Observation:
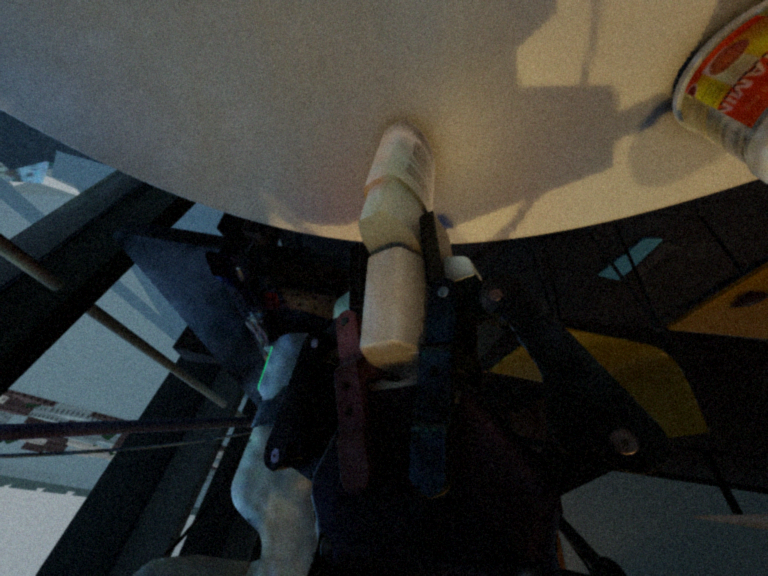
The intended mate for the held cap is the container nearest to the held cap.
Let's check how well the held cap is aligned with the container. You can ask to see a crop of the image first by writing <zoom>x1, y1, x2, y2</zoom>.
<zoom>270, 140, 490, 360</zoom>
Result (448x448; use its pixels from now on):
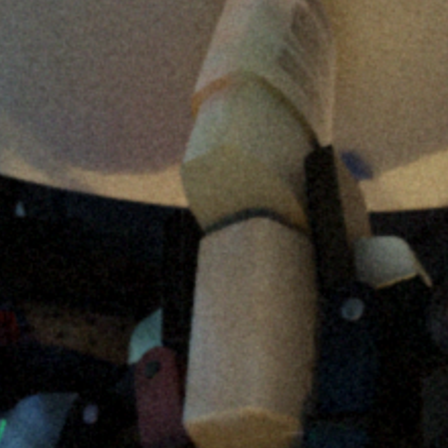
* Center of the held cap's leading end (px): x=278, y=279
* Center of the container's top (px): x=250, y=218
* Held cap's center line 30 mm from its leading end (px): x=277, y=394
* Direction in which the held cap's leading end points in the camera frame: [0.05, -0.84, 0.53]
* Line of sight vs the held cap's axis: 55.4 deg
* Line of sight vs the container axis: 41.5 deg
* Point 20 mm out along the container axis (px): x=239, y=282
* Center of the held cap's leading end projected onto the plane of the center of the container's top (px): x=280, y=263
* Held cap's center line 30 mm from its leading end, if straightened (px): x=266, y=384
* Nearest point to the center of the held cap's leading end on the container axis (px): x=248, y=234

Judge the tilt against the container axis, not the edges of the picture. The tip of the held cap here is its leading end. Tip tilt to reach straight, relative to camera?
7.9° away from the camera.

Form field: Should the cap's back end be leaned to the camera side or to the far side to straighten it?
The back end should be leaned 7.9° to the camera side.

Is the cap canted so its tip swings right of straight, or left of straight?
Left

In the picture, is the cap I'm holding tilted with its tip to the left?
Yes

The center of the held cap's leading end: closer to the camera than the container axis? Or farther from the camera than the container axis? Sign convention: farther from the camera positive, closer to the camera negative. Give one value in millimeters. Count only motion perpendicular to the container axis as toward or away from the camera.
+13.2

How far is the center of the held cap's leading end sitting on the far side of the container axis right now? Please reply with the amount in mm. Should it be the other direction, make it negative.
+13.2
